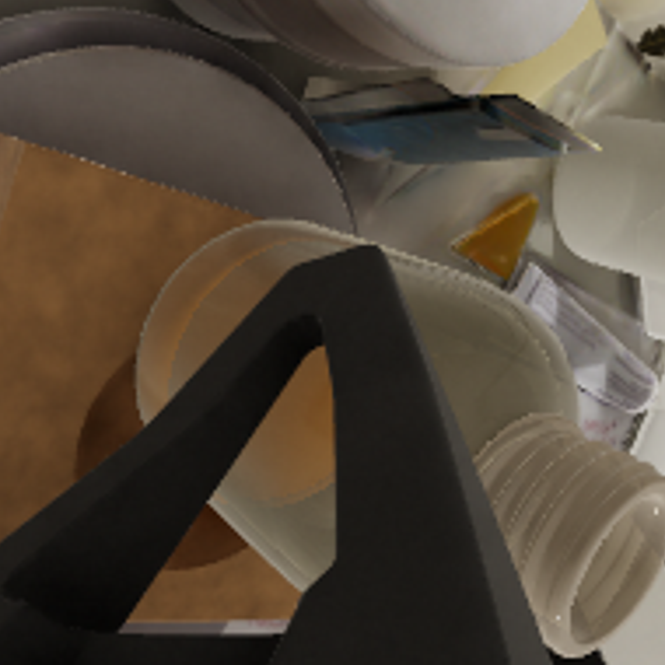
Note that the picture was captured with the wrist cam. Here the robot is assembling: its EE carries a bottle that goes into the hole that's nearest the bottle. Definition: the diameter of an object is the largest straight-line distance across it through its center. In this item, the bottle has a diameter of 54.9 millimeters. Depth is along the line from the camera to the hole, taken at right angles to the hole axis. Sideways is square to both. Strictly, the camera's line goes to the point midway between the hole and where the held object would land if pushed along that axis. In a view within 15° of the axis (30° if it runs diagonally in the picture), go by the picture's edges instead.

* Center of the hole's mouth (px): [207, 452]
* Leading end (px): [258, 353]
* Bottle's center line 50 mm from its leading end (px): [430, 458]
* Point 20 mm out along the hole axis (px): [257, 496]
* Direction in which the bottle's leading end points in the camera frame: [-0.55, -0.25, 0.80]
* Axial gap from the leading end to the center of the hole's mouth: 2.6 mm
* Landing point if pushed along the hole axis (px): [252, 349]
